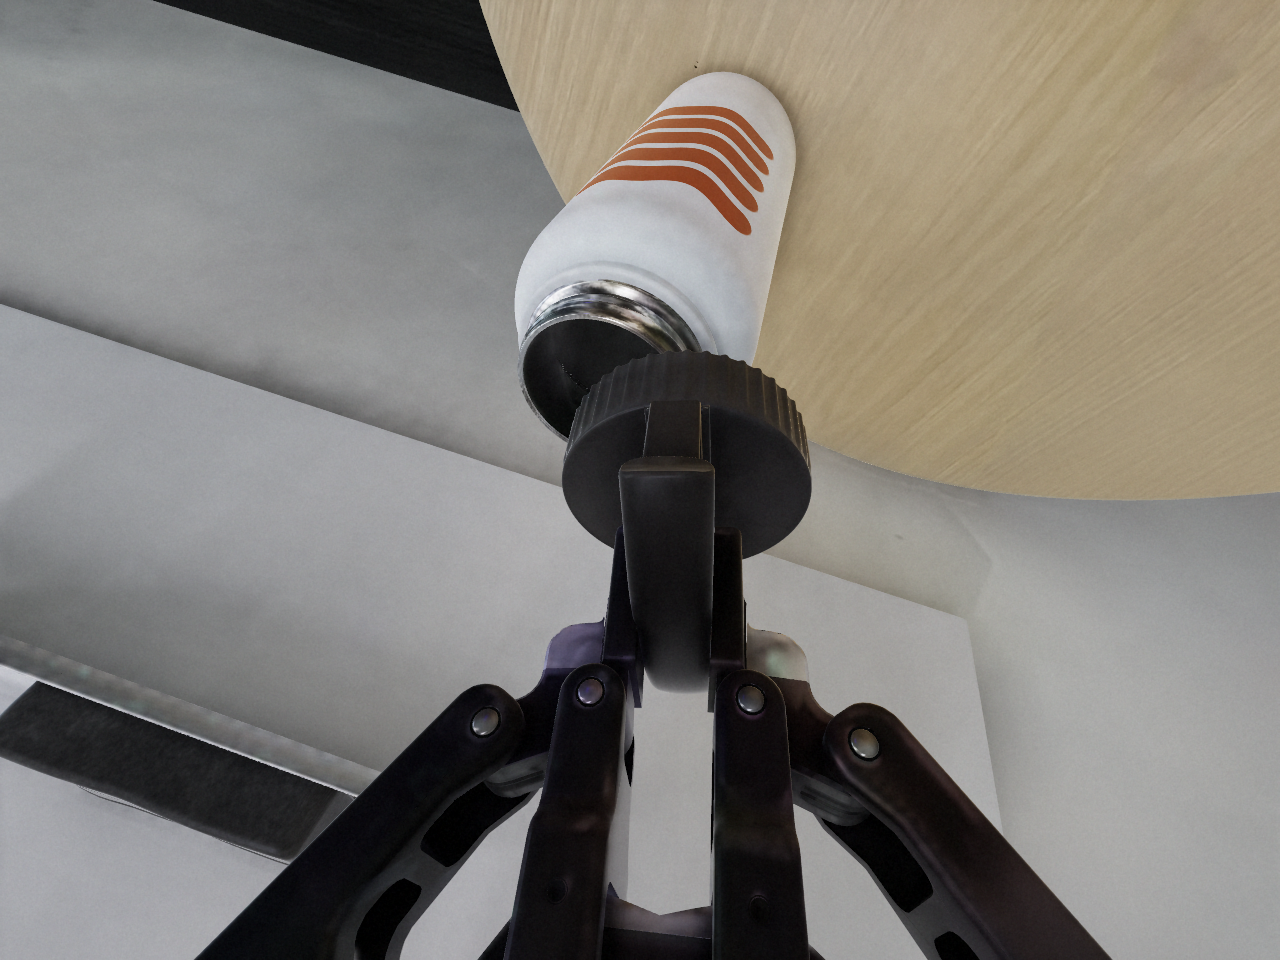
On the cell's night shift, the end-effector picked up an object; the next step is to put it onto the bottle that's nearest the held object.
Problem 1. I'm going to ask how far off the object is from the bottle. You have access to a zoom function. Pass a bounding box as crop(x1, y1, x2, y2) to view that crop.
crop(390, 100, 1070, 780)
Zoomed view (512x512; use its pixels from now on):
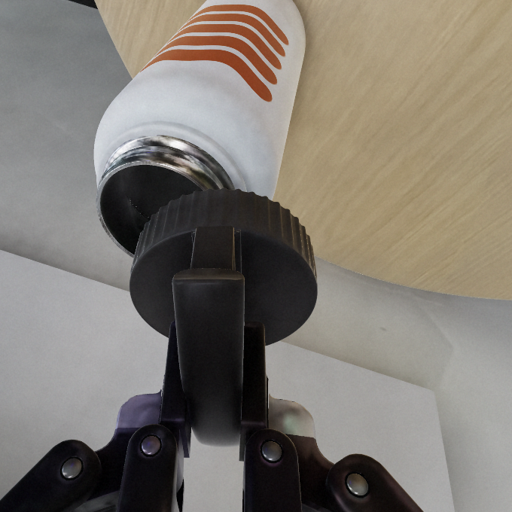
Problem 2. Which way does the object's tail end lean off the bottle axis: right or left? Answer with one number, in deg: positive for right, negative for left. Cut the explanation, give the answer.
9
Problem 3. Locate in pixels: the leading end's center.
(223, 261)
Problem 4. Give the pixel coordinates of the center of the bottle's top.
(158, 222)
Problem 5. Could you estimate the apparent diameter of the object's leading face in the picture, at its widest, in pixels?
175 px
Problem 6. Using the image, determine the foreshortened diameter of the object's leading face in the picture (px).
128 px
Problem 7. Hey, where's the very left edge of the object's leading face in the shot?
(138, 237)
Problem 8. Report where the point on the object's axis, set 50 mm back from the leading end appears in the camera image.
(217, 371)
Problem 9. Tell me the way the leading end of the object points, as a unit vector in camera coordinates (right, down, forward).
[0.09, -0.74, 0.67]
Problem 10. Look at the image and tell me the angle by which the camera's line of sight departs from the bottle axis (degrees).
43°
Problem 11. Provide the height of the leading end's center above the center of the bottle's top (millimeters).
13.0 mm
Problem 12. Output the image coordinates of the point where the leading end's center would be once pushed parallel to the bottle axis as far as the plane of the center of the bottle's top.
(229, 240)
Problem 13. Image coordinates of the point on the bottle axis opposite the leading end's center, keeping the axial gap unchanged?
(148, 242)
